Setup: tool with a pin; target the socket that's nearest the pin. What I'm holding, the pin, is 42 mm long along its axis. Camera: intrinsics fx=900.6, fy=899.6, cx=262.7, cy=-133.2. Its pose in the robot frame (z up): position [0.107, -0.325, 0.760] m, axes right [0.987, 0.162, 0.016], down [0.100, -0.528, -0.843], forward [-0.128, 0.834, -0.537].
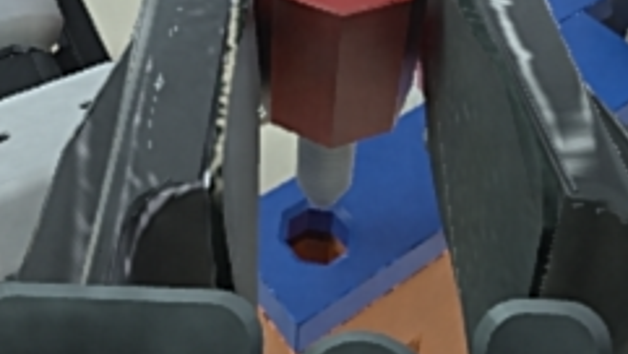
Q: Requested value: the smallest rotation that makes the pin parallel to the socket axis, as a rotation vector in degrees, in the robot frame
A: [-4, 0, 0]

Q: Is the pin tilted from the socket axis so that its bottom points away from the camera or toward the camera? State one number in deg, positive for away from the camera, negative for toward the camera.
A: 4

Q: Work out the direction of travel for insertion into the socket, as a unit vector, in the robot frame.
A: [0.00, 0.00, -1.00]

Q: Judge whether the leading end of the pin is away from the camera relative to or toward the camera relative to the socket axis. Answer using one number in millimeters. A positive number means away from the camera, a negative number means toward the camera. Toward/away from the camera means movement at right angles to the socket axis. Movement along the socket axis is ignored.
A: -0.1
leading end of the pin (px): (322, 193)
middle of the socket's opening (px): (317, 231)
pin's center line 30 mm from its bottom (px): (335, 30)
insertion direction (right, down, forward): [-0.02, 0.84, 0.54]
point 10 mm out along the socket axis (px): (321, 181)
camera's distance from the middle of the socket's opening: 12.8 cm
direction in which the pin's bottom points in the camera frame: [-0.01, 0.80, 0.60]
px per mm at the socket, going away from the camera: 6.6
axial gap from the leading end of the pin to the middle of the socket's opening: 7.7 mm
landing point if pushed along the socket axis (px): (319, 231)
